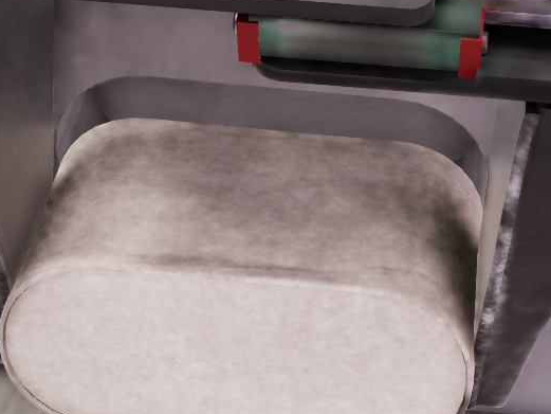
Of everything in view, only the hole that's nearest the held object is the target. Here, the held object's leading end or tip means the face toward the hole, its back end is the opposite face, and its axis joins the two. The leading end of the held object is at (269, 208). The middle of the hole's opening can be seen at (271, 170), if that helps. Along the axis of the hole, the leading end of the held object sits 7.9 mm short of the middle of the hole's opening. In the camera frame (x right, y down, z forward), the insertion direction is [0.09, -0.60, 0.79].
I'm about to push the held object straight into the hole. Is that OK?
No. Tilt the held object's back end 4° away from the camera, pivoting on its leading end. Move the held object 1.1 mm left and 1.9 mm toward the camera. Then slide it straight in.
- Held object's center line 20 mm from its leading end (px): (254, 277)
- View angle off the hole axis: 37°
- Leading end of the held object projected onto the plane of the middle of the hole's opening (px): (275, 180)
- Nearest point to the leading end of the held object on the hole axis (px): (265, 198)
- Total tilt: 4°
